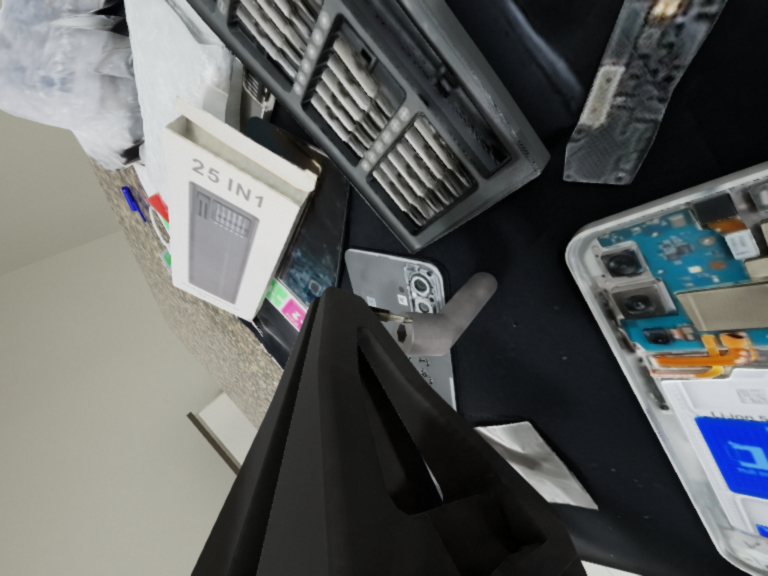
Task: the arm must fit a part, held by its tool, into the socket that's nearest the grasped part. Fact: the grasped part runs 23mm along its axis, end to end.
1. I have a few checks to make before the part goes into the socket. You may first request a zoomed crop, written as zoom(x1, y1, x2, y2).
zoom(350, 270, 450, 370)
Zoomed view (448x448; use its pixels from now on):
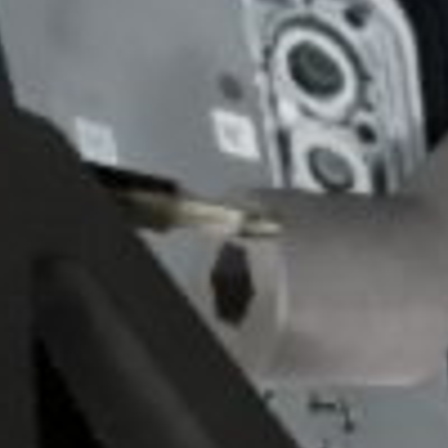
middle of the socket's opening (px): (231, 284)
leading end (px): (276, 230)
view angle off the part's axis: 64.3°
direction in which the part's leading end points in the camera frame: [0.91, 0.23, 0.33]
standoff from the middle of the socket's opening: 0.7 mm
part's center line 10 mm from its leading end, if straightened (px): (160, 225)
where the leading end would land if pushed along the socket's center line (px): (284, 231)
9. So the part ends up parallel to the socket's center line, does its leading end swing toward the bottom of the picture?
no
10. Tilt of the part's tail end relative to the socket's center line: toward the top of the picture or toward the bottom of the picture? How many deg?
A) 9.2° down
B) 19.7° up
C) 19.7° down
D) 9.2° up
D
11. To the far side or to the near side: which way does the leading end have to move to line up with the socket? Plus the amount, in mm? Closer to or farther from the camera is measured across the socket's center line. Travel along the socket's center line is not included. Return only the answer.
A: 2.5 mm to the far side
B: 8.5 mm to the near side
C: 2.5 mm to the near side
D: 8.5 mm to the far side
D
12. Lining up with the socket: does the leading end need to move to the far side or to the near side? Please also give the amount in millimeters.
far side, 8.5 mm
